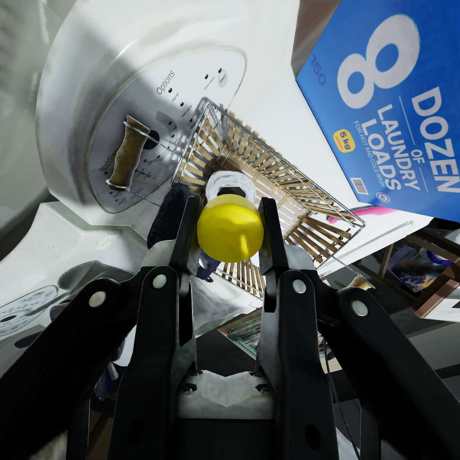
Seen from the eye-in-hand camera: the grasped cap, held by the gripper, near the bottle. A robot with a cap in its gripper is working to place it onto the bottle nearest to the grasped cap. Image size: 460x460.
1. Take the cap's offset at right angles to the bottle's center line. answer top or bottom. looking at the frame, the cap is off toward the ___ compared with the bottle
bottom
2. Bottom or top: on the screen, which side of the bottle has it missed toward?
bottom
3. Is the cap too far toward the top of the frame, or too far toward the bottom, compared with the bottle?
Too far toward the bottom
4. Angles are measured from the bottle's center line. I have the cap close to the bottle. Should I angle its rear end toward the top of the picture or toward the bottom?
Top
